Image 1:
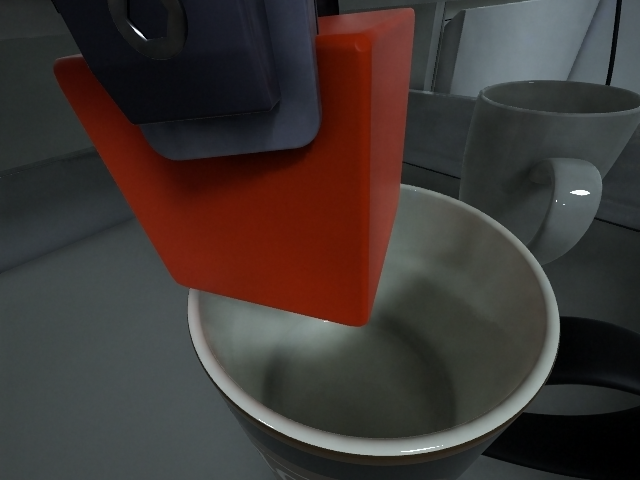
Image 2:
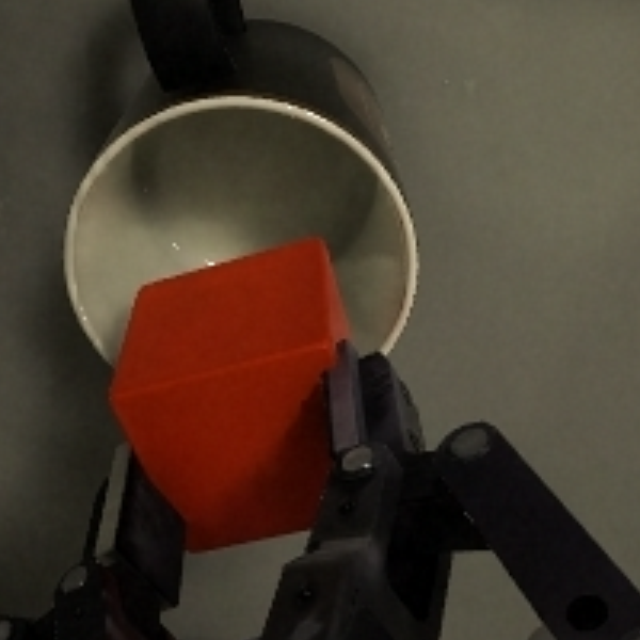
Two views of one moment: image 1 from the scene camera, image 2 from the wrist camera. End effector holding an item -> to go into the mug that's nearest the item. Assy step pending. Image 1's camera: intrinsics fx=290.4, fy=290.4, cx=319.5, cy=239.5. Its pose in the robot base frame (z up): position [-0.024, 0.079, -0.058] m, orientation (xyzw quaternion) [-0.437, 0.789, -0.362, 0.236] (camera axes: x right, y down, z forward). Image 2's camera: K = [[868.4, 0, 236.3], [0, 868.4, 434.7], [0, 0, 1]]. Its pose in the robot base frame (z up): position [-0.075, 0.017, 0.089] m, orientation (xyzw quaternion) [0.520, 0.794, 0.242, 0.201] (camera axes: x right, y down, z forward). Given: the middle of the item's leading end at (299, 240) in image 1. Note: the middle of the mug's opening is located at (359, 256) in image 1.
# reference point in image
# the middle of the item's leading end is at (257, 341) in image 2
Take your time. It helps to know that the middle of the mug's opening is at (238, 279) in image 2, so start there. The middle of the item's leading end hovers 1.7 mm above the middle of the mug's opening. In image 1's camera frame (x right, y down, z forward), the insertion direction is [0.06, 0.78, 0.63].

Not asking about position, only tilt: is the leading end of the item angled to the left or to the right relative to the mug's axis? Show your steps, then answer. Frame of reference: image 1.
Leading end at (299, 240)
20 mm back along its center line: (287, 177)
If it were straight, that would be at (291, 176)
The difference has a component of 3.3 px to the left
At about 4.08 px/mm, that's 3.3 / 4.08 = 0.8 mm
Its rear end leans asin(0.8 / 20) = 2° that way, so its leading end points to the right
=> right
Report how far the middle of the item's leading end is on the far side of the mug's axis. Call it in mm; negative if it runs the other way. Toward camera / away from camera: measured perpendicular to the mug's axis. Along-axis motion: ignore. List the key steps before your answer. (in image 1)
Image 1: leading end at (299, 240), mug at (359, 256)
Image 2: leading end at (257, 341), mug at (238, 279)
Let g be the gap along the axis, d the offset away from image 1's camera, and s the offset to the right in image 1
s ≈ -16.5 mm
In image 1 it looks 3.9 mm out along the axis: 0.74 g + 0.67 d + 0.09 s = 3.9
In image 2 it looks 7.3 mm across the axis (right is positive): -0.7 d - 0.71 s = 7.3
Solving: g = 1.6 mm, d = 6.3 mm
=> 6.3
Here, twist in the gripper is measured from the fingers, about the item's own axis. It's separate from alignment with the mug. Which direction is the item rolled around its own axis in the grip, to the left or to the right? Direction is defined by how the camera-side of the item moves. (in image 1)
left
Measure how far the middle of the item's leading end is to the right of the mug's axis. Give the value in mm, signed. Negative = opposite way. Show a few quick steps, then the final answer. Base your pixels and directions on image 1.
Leading end at (299, 240), mug at (359, 256)
Gap along the axis ≈ 1.7 mm
Pushed straight in, it lands at (299, 245)
Its miss has a component of 58.6 px to the left
Scale that way ≈ 3.54 px/mm
Offset = 58.6 / 3.54 = 16.6 mm
=> -16.6
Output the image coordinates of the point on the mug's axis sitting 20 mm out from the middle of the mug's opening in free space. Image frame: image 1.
(361, 192)
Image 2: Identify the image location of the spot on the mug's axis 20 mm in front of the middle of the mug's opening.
(232, 317)
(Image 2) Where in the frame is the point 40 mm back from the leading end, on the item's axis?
(253, 434)
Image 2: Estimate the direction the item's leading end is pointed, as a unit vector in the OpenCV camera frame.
[0.04, -0.62, 0.79]
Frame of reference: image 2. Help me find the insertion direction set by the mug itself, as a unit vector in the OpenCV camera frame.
[0.07, -0.59, 0.80]
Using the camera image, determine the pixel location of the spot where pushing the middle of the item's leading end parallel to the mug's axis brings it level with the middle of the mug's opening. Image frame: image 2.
(257, 337)
